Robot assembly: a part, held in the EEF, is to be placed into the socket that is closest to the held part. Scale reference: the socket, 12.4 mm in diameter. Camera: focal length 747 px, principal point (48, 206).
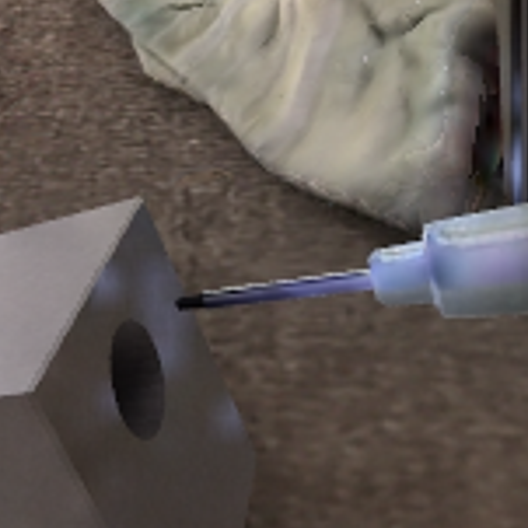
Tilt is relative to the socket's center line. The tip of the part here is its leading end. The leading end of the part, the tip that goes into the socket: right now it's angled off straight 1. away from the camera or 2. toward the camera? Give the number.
2

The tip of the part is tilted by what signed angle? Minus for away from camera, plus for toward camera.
+6°

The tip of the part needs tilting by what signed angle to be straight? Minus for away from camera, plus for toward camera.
-6°

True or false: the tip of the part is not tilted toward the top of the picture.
False

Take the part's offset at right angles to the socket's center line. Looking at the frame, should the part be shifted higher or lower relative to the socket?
Lower

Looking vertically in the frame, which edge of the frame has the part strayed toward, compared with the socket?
The top edge
